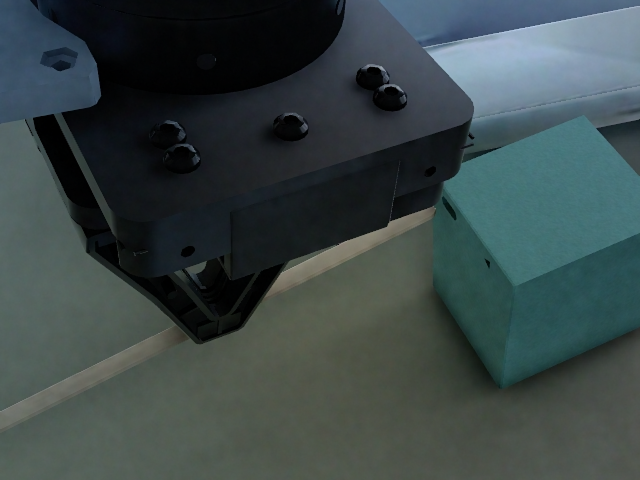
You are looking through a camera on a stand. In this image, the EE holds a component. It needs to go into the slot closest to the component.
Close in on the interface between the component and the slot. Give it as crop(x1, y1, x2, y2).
crop(290, 140, 470, 320)
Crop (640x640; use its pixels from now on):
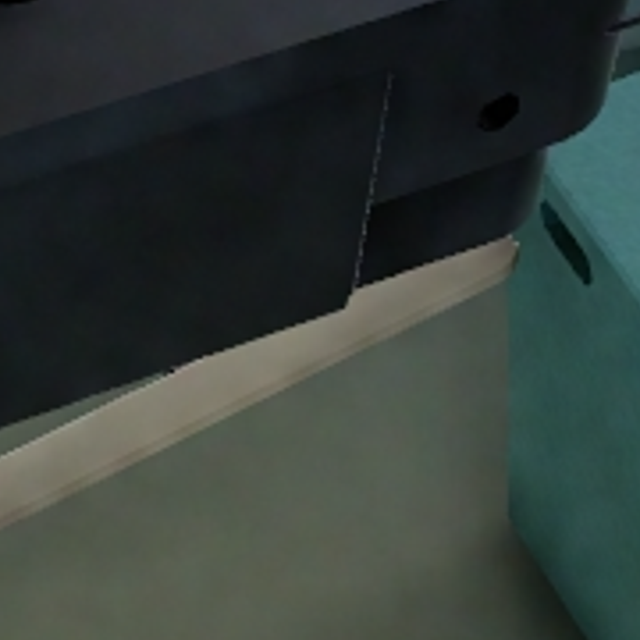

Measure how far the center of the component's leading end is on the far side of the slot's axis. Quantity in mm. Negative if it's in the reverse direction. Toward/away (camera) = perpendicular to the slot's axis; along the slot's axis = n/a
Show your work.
Leading end at (514, 239), slot at (566, 243)
Gap along the axis ≈ 1.7 mm
Pushed straight in, it lands at (533, 232)
Its miss has a component of 26.0 px further from the camera
Scale that way ≈ 4.03 px/mm
Offset = 26.0 / 4.03 = 6.5 mm
=> 6.5

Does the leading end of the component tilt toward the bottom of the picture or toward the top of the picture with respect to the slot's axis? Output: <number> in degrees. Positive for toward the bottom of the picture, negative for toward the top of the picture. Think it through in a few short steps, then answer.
Leading end at (514, 239)
30 mm back along its center line: (183, 403)
If it were straight, that would be at (171, 378)
The difference has a component of 27.9 px toward the bottom of the picture
At about 12.87 px/mm, that's 27.9 / 12.87 = 2.2 mm
Its rear end leans asin(2.2 / 30) = 4° that way, so its leading end points toward the top of the picture
=> -4
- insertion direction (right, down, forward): [0.91, -0.37, 0.18]
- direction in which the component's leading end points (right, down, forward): [0.88, -0.43, 0.20]
